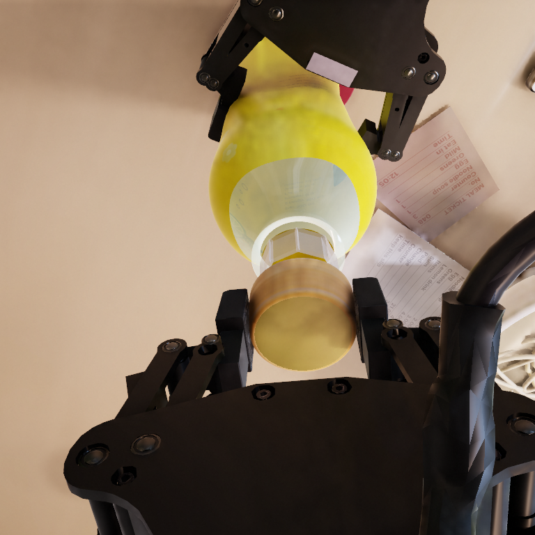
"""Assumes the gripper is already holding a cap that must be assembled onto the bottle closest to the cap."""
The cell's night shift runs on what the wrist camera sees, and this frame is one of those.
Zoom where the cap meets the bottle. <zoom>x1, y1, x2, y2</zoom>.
<zoom>250, 210, 410, 370</zoom>
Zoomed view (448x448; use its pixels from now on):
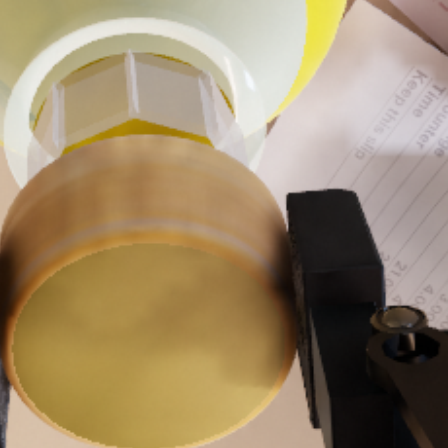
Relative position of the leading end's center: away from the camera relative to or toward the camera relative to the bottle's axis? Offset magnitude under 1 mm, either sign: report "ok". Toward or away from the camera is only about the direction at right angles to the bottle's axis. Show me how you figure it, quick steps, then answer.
Leading end at (143, 251), bottle at (139, 201)
Gap along the axis ≈ 11.7 mm
Pushed straight on, it lands at (138, 188)
Its miss has a component of 13.4 px toward the camera
Scale that way ≈ 7.0 px/mm
Offset = 13.4 / 7.0 = 1.9 mm
Final answer: Toward
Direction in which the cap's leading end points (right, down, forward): [0.01, -0.57, 0.82]
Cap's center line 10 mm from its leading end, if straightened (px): (147, 311)
